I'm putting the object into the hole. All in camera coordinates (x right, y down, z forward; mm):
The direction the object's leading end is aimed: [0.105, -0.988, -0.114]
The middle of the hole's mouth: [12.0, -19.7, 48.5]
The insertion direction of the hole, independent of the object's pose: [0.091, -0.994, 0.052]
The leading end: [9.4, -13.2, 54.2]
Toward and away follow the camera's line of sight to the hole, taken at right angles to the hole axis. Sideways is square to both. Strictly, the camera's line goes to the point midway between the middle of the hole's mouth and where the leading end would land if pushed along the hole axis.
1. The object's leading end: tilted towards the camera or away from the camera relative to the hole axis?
Towards
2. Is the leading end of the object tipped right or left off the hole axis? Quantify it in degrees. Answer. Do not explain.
2.5° right
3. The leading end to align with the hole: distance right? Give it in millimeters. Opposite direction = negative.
3.1
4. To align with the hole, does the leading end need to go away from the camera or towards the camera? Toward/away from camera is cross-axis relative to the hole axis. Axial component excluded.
Towards
